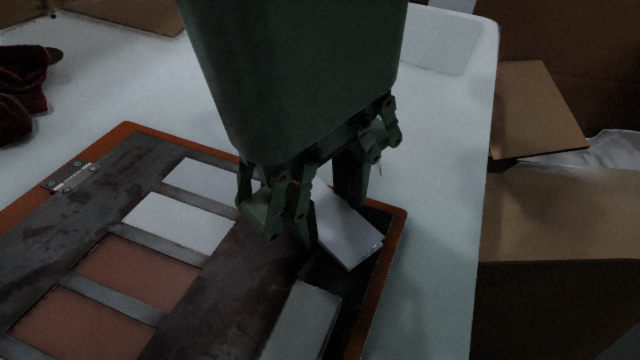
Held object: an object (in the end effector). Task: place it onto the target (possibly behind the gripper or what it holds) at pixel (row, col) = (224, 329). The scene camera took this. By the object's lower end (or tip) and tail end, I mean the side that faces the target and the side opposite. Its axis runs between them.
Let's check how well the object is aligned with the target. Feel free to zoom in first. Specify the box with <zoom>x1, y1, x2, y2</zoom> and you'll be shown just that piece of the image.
<zoom>210, 140, 420, 350</zoom>
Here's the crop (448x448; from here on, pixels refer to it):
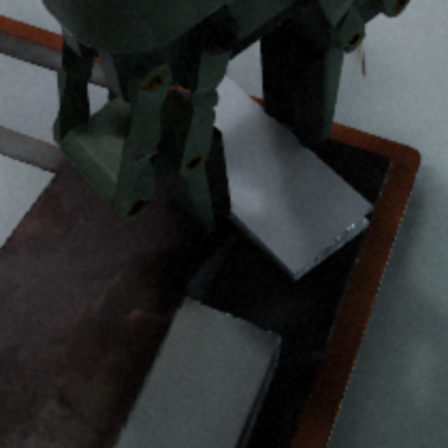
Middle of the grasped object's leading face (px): (256, 169)
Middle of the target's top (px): (255, 179)
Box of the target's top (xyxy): [148, 97, 371, 278]
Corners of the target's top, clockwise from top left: (148, 140), (223, 97), (371, 221), (295, 278)
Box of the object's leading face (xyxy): [149, 76, 372, 277]
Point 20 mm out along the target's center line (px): (260, 139)
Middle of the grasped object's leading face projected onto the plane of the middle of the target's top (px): (255, 180)
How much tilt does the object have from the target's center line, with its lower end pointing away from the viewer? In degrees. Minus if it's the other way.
12
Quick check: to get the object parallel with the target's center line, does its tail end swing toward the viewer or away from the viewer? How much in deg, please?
Away, 12°
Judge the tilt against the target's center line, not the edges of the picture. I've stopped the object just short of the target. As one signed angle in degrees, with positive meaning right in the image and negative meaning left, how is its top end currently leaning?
-6°
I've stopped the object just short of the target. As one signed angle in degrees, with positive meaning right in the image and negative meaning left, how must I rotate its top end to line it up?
6°
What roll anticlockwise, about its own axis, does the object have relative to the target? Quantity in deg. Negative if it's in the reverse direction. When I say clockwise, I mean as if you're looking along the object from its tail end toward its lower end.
-1
